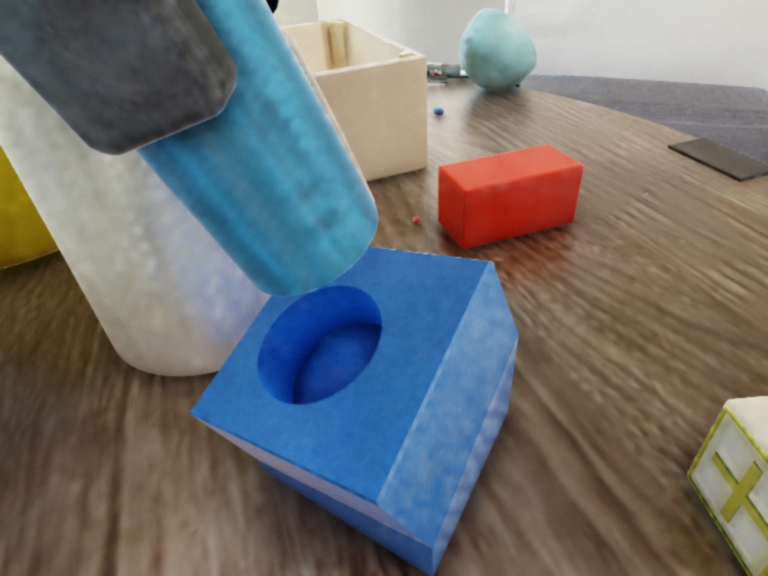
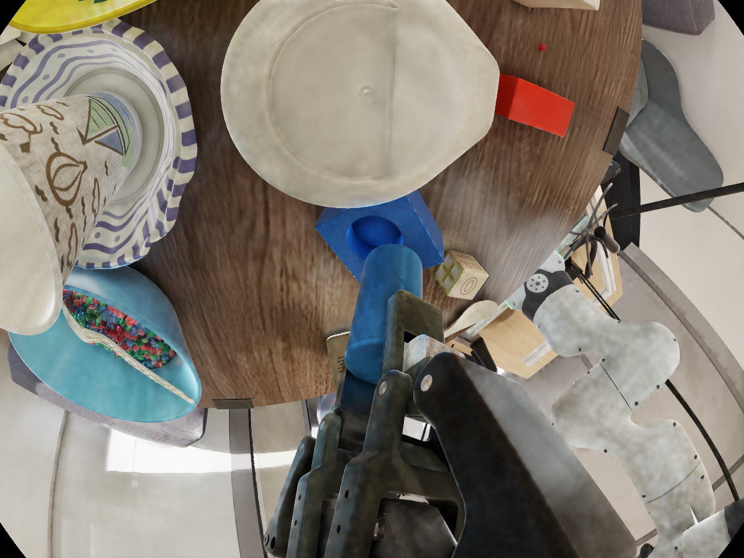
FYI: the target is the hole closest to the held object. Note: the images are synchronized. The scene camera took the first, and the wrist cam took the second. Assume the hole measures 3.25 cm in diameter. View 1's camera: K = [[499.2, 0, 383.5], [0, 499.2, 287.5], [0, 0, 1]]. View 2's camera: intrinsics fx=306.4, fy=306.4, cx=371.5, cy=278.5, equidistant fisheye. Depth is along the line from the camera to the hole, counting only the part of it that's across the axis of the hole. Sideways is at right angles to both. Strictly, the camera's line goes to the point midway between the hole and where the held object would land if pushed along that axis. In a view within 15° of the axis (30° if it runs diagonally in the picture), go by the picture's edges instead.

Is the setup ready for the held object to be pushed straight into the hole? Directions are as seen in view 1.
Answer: No. Tilt the held object's rear end 2 degrees to the near side, pivoting on its leading end. Move the held object 12.6 mm left. Then guide it straight in.
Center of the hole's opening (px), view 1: [317, 340]
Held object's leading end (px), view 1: [314, 242]
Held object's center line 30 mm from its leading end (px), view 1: [225, 115]
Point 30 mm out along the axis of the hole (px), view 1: [244, 256]
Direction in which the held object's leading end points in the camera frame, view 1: [0.39, 0.63, 0.67]
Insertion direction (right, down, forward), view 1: [0.38, 0.61, 0.70]
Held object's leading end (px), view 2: [393, 267]
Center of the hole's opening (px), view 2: [374, 240]
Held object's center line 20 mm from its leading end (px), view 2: [390, 293]
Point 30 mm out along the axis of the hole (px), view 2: [367, 274]
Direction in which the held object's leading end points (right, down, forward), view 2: [0.12, -0.64, 0.76]
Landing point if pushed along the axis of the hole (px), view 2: [396, 241]
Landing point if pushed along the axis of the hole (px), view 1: [360, 307]

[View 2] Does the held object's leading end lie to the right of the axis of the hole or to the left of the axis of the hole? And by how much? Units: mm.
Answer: Right, 12.5 mm

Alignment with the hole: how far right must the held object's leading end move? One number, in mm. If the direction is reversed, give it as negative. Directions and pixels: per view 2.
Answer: -12.5
